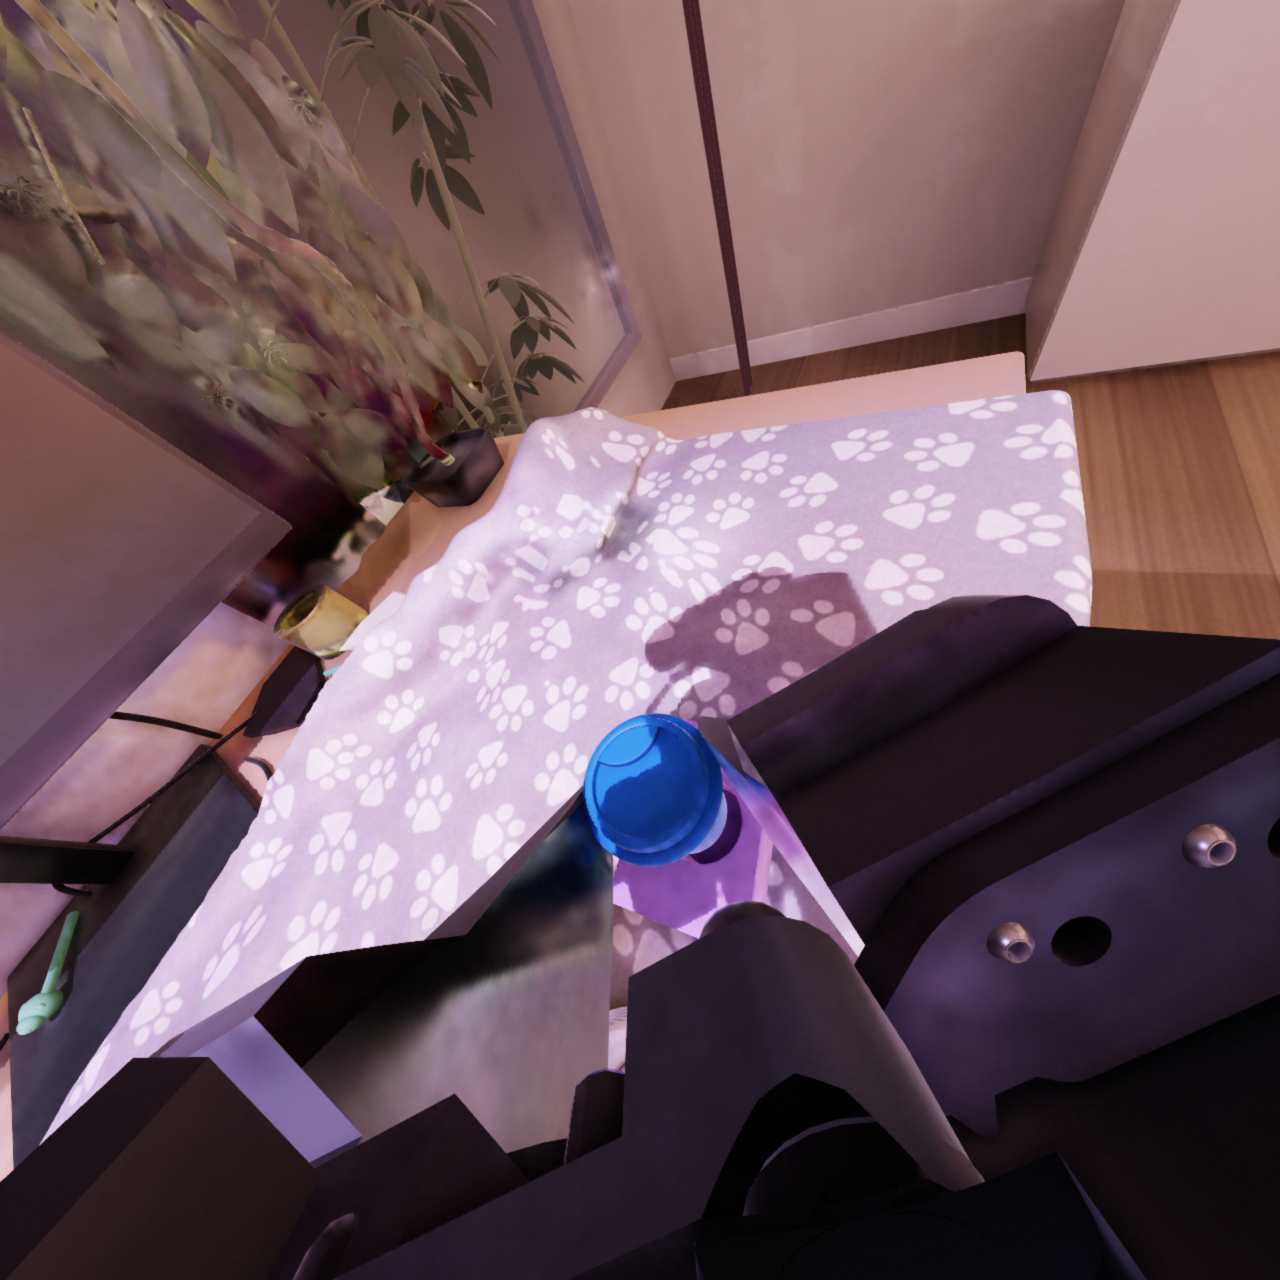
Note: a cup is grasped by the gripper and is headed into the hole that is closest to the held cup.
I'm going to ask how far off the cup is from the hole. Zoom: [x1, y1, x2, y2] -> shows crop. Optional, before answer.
[590, 760, 800, 970]
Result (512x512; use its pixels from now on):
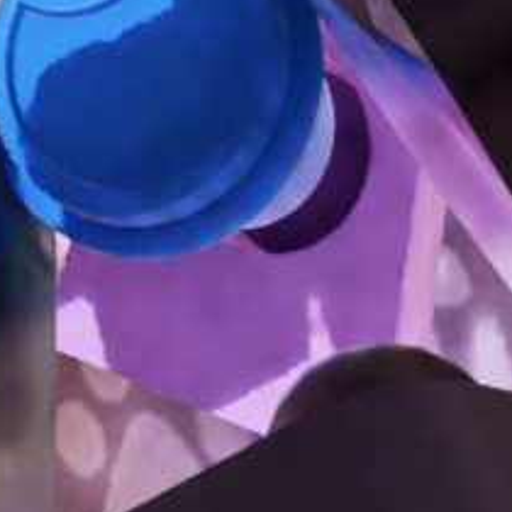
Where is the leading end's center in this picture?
(239, 120)
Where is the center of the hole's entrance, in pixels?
(266, 137)
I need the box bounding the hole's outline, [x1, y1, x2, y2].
[171, 34, 370, 252]
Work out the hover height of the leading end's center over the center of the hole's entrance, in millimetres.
25.0 mm
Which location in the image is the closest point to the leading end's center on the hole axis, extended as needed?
(223, 108)
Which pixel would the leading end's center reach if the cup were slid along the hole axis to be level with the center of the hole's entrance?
(281, 148)
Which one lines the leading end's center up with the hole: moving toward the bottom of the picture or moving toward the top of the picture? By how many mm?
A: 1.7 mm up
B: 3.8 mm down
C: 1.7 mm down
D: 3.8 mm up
A
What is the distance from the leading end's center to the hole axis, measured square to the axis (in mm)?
2.8 mm
